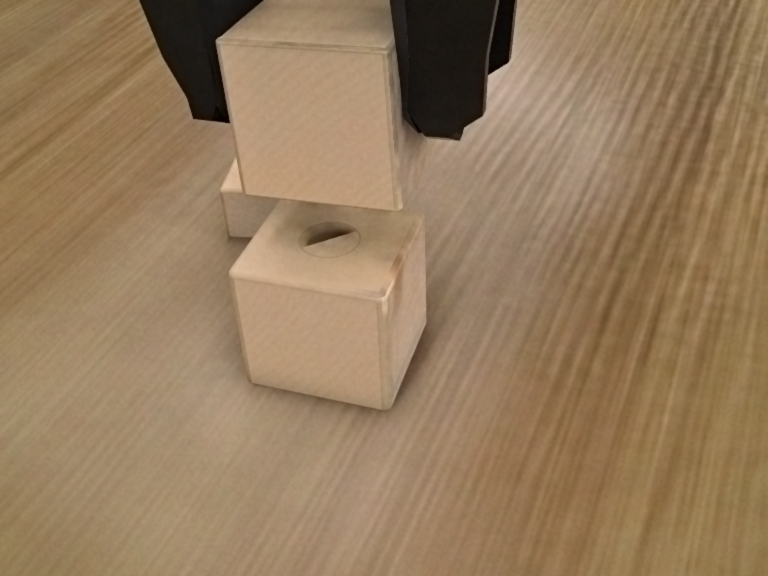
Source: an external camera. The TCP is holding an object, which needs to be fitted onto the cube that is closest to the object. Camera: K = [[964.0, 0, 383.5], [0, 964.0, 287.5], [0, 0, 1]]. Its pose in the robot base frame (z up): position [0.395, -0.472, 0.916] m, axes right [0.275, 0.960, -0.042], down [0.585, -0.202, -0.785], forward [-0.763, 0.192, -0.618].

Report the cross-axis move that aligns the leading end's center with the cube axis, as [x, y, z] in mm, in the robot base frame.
[3.0, -5.3, 0.0]
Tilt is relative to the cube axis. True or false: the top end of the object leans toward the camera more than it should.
False
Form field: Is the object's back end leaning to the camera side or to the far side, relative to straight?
The back end leans 3° to the far side.
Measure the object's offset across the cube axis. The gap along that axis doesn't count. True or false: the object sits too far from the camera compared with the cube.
True
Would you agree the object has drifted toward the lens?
No
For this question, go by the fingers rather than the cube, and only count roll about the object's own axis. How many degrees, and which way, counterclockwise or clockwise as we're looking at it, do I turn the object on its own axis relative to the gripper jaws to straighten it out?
2 degrees counterclockwise
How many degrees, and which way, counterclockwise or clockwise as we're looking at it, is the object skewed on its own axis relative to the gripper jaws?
2 degrees clockwise
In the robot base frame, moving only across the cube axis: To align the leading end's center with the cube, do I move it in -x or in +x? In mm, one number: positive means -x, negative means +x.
-3.0
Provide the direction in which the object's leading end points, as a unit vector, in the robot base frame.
[0.06, 0.02, -1.00]
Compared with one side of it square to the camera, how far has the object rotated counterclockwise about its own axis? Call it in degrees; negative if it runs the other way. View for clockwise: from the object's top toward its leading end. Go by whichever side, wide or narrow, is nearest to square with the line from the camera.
-24
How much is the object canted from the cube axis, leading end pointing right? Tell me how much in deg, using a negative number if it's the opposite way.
2
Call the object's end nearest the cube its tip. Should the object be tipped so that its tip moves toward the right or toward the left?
Its tip should move toward the left.
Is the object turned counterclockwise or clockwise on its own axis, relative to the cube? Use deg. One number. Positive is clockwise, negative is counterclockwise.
1
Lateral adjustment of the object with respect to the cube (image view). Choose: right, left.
Left
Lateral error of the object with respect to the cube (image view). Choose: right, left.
Right
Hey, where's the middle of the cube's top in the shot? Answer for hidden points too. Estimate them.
[329, 239]
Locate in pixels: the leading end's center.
[347, 165]
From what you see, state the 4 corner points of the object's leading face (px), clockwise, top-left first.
[303, 124], [448, 136], [400, 214], [239, 196]
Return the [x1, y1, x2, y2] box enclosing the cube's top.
[224, 189, 428, 298]
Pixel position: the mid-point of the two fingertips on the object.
[343, 102]
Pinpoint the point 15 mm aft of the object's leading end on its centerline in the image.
[339, 91]
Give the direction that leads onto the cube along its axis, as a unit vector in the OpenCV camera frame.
[0.04, 0.79, 0.62]
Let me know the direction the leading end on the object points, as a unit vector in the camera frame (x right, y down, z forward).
[0.08, 0.81, 0.58]
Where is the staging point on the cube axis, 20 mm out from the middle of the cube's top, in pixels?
[321, 149]
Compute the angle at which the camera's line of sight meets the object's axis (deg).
62
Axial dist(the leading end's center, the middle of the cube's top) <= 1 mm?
No
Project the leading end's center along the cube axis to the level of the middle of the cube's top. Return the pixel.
[352, 225]
